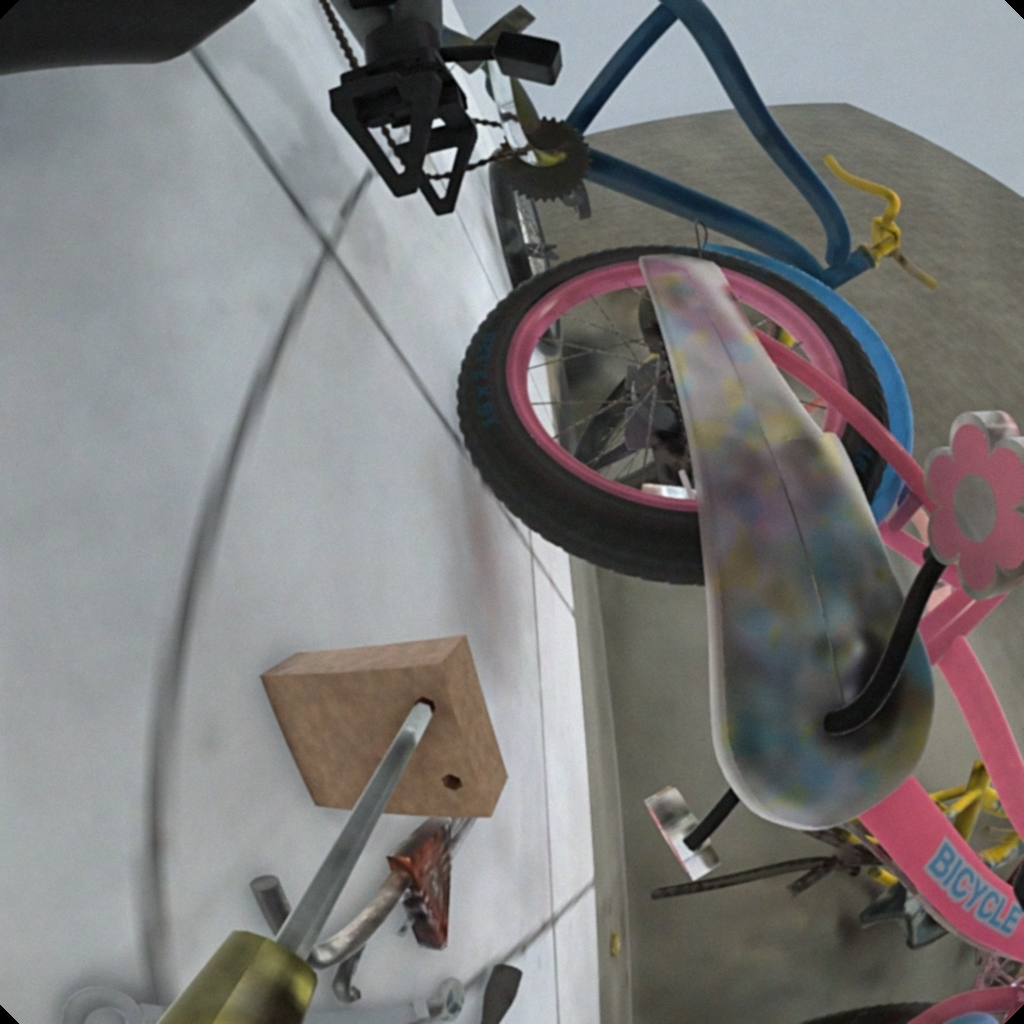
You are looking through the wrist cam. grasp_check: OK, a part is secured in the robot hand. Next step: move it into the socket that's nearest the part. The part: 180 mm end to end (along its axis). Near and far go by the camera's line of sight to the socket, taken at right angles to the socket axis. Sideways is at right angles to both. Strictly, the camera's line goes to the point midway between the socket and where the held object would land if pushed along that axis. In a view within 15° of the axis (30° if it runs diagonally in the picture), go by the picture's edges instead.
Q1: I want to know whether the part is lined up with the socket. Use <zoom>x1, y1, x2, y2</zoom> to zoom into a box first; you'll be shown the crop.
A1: <zoom>350, 660, 450, 760</zoom>
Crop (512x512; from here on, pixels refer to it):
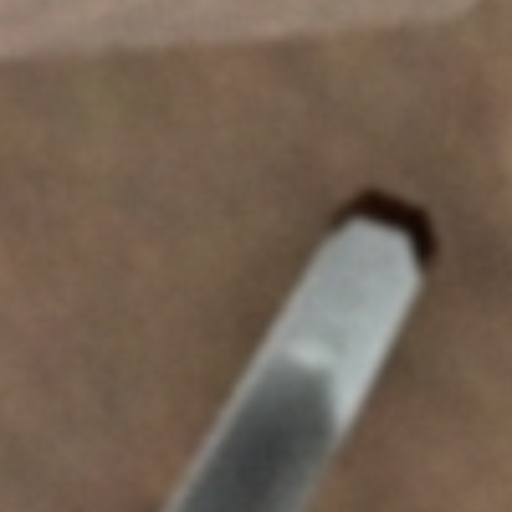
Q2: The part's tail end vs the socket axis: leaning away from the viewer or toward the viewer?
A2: toward
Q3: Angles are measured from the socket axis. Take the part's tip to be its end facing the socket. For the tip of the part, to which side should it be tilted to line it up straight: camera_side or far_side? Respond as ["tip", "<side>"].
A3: ["tip", "camera_side"]
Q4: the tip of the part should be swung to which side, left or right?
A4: right
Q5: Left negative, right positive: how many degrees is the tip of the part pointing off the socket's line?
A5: -7°
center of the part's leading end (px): (371, 262)
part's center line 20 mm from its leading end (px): (290, 425)
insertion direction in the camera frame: [0.23, -0.13, 0.96]
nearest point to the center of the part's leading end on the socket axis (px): (367, 261)
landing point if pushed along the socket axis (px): (389, 240)
